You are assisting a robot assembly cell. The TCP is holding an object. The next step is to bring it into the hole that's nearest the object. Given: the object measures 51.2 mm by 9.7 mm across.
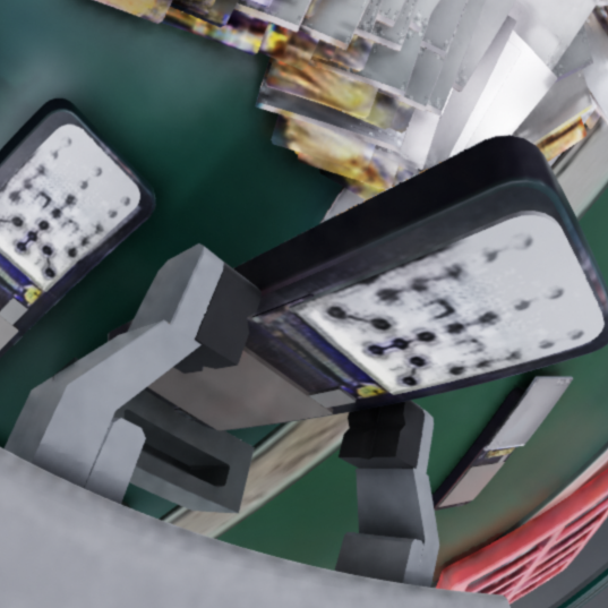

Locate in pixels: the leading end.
x=159, y=387
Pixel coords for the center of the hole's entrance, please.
x=177, y=452
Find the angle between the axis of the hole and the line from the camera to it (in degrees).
37.1 degrees
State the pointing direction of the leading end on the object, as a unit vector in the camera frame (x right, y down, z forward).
[-0.69, 0.35, 0.63]
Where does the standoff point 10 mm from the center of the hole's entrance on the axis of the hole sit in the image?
x=194, y=451
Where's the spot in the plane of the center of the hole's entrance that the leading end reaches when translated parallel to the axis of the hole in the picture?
x=134, y=393
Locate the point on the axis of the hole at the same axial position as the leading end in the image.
x=204, y=451
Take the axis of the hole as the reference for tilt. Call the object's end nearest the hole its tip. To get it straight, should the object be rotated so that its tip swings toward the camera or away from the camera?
Toward the camera
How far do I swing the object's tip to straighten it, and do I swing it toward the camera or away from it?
4.8°, toward the camera
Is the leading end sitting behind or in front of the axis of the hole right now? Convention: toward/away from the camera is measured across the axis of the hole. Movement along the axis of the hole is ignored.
In front
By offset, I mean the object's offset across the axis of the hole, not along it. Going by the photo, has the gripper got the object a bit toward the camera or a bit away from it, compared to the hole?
A bit toward the camera, 14.5 mm.
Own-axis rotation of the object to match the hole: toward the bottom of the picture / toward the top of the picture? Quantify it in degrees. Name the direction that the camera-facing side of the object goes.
Down, 2.4 degrees
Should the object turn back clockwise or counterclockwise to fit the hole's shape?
counterclockwise
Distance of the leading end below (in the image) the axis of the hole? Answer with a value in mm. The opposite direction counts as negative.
-23.5
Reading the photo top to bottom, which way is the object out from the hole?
Toward the top
